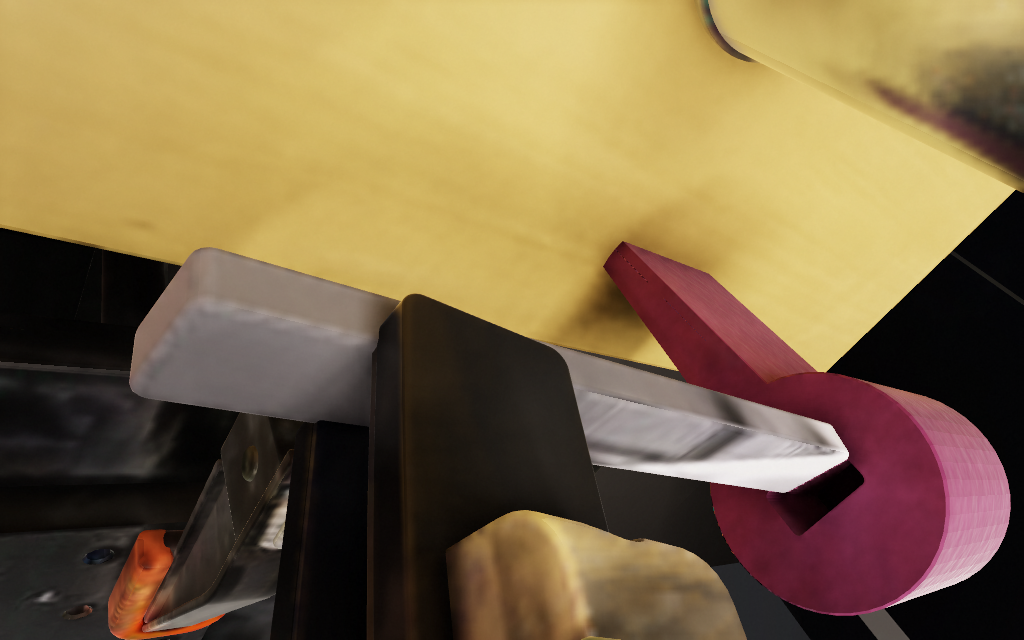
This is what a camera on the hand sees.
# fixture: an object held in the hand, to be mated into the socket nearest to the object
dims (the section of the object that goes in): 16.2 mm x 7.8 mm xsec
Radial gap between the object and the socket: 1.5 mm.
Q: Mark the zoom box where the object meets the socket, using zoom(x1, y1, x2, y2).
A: zoom(660, 300, 990, 630)
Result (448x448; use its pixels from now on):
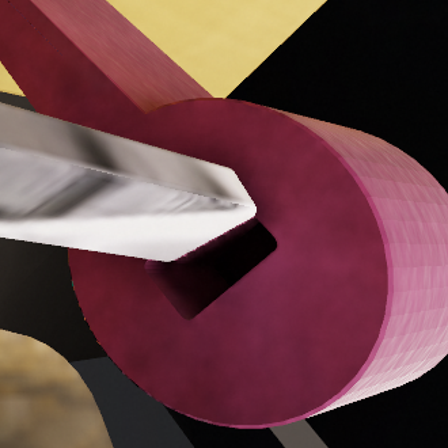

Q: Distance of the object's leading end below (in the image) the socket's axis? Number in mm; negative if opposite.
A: -6.0

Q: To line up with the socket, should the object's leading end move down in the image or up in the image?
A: Down

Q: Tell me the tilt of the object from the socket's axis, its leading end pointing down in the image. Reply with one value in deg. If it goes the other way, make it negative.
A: 5

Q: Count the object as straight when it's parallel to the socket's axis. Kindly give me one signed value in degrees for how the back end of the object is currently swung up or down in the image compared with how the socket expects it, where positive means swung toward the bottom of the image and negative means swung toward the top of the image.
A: -5°

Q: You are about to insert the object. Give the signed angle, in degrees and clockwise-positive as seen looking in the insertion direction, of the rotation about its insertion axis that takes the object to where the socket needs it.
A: -10°

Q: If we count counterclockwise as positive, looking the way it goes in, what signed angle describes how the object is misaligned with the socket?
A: -10°

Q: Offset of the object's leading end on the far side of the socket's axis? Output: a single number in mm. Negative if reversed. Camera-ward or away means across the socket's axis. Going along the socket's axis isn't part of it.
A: -1.2

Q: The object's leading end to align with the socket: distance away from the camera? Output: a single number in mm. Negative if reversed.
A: 1.2

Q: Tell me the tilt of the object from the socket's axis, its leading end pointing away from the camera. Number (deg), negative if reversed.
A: -2

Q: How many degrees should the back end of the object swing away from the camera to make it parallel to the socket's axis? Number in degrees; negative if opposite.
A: -2

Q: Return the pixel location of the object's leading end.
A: (204, 215)

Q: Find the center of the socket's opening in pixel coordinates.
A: (207, 255)

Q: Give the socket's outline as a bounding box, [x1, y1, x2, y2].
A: [141, 187, 281, 323]

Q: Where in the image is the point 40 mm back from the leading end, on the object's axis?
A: (50, 181)

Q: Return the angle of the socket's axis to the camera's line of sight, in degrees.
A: 24 deg

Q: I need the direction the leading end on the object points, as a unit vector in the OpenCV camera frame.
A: [0.76, 0.24, 0.61]

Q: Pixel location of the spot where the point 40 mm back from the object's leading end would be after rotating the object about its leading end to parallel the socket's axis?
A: (61, 208)

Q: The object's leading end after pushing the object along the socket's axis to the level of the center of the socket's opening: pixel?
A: (212, 216)

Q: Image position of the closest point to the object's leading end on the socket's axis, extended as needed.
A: (200, 256)
